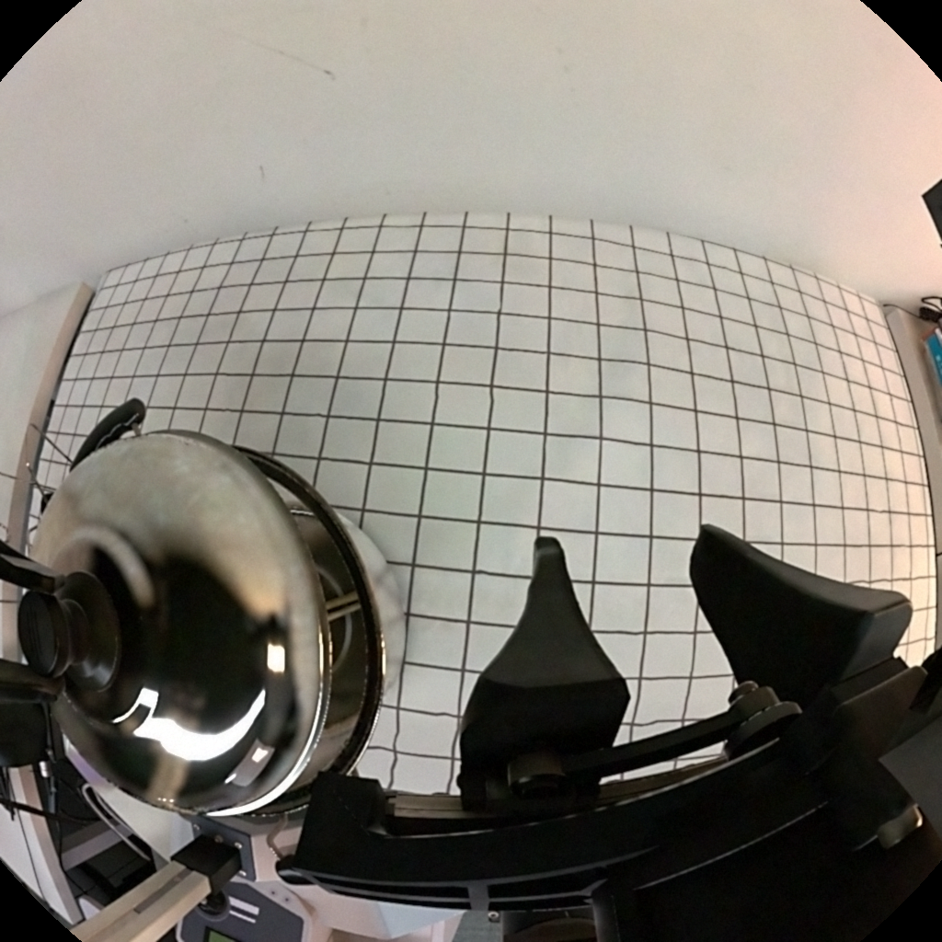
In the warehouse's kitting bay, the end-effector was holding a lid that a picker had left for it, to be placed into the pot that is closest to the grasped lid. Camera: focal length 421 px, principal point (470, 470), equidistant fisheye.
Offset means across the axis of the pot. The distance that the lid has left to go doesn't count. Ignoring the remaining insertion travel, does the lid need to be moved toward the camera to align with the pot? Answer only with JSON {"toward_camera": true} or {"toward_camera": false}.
{"toward_camera": true}
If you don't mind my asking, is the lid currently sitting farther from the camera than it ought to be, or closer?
farther
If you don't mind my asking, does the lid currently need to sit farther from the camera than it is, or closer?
closer
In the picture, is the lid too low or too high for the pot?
It's too high in the picture.
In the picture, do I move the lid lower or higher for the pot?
Move it lower in the picture.
